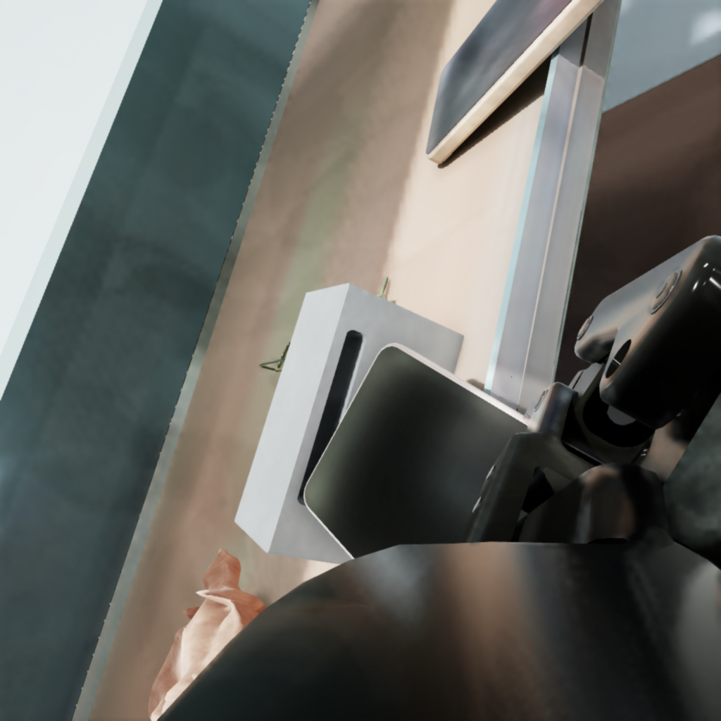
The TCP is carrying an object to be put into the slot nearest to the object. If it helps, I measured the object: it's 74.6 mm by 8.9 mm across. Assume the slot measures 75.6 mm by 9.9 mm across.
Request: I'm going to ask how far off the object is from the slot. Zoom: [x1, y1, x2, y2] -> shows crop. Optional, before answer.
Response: [220, 250, 540, 570]
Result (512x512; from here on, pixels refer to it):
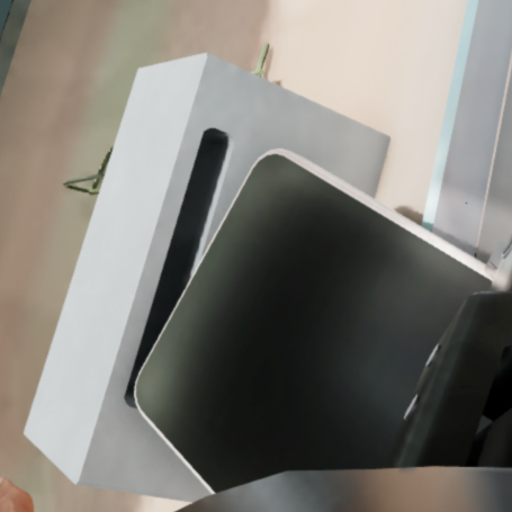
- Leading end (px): (202, 271)
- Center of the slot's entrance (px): (181, 266)
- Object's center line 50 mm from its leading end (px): (341, 387)
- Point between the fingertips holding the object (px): (437, 447)
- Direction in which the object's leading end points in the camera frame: [-0.60, -0.40, 0.69]
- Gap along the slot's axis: 12.0 mm
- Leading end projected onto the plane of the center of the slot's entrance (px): (181, 266)
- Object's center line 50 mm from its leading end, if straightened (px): (321, 300)
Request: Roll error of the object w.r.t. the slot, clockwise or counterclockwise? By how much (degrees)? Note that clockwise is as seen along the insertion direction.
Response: Clockwise, 2°
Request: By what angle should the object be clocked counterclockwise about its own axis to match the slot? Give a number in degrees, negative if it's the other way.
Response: 2
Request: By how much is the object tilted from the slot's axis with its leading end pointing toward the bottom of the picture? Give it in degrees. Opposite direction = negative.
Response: -19
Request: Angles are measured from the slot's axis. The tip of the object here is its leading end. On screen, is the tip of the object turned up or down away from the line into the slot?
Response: up
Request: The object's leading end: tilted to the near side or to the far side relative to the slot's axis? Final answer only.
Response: Near side
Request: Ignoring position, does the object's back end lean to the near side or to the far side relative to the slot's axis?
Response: Far side
